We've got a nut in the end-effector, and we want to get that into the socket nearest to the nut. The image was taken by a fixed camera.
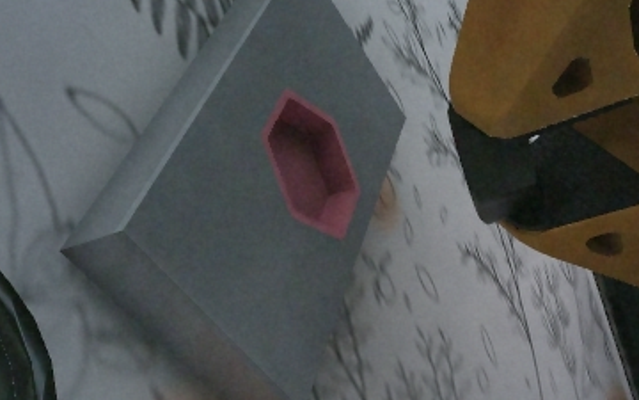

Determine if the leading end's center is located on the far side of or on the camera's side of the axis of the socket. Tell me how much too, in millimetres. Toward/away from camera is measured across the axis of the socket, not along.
13.6 mm to the camera's side
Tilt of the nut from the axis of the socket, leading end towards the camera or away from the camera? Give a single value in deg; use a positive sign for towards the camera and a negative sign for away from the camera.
+21
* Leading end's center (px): (463,165)
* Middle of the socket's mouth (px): (314,165)
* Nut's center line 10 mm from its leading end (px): (526,146)
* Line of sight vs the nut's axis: 88 deg
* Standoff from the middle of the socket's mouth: 33.4 mm
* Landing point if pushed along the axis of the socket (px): (286,218)
